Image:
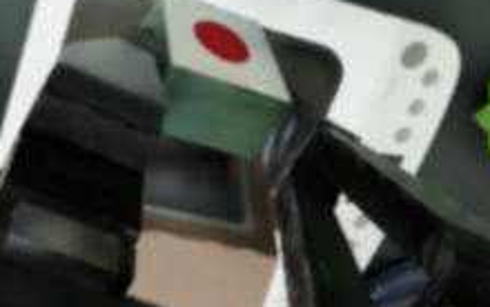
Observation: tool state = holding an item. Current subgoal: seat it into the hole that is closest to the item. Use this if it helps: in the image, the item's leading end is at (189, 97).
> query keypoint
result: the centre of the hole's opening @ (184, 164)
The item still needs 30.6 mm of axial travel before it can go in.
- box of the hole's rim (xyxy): [120, 114, 245, 225]
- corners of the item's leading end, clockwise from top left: (130, 39), (231, 72), (256, 164), (133, 128)
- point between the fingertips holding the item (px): (208, 64)
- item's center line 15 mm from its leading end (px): (211, 58)
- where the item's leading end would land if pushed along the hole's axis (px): (165, 179)
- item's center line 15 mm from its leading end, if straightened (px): (201, 53)
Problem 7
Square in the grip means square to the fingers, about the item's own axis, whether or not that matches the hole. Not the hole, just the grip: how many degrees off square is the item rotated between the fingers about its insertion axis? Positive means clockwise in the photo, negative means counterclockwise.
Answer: -9°
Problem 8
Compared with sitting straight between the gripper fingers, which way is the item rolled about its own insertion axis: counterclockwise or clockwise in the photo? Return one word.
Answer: counterclockwise
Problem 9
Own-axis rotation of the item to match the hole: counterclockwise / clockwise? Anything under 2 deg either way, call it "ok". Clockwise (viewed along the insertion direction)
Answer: clockwise
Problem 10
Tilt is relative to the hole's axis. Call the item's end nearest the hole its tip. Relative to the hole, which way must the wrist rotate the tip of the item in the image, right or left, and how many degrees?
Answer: Right, 13 degrees
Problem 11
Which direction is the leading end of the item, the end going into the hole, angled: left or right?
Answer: left
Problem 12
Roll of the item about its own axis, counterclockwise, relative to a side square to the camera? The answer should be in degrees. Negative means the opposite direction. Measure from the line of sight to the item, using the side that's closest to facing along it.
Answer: 27
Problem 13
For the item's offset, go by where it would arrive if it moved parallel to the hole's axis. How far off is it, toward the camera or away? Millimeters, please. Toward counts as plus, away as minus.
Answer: +9 mm
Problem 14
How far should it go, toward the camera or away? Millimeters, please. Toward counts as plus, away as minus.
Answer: -9 mm
